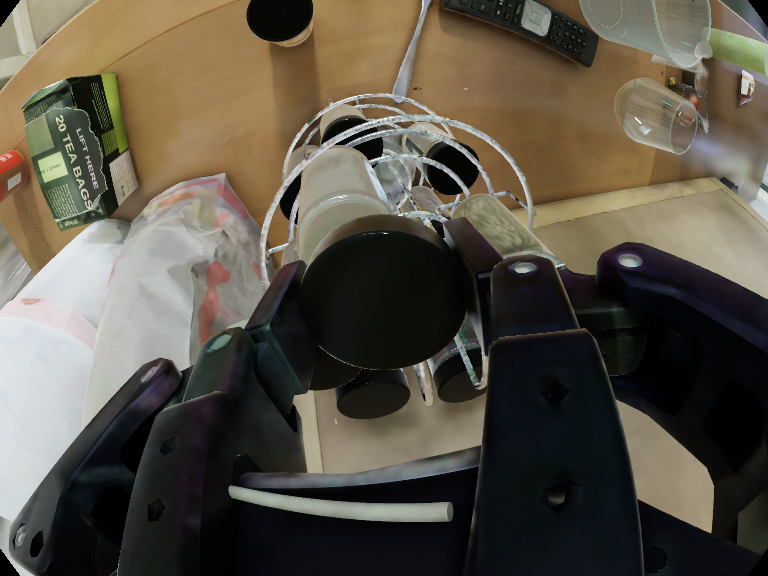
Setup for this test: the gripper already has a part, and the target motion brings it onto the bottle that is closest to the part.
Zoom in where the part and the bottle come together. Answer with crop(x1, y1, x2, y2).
crop(230, 50, 580, 400)
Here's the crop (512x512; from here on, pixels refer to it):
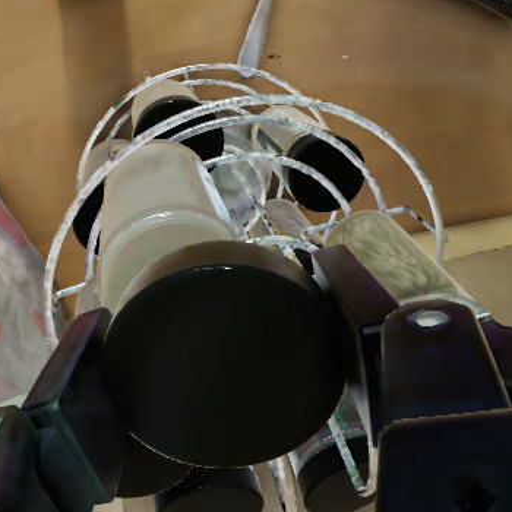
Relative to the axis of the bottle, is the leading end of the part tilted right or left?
right
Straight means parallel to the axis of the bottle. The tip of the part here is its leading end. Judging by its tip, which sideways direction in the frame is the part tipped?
Right
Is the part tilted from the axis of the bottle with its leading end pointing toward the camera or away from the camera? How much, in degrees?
away, 9.9°
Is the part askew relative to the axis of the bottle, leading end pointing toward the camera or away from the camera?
away
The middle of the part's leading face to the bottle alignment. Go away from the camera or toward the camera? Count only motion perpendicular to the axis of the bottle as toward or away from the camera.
away
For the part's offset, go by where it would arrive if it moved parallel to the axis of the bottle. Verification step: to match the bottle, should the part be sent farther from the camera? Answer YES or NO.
YES
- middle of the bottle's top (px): [175, 284]
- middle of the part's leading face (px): [224, 347]
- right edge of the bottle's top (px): [250, 266]
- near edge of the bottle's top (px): [157, 215]
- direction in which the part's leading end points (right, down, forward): [-0.01, -0.54, 0.84]
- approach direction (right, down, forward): [-0.19, -0.64, 0.74]
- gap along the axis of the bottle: 38.0 mm
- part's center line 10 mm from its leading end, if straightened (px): [234, 382]
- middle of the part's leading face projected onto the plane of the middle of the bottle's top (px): [196, 255]
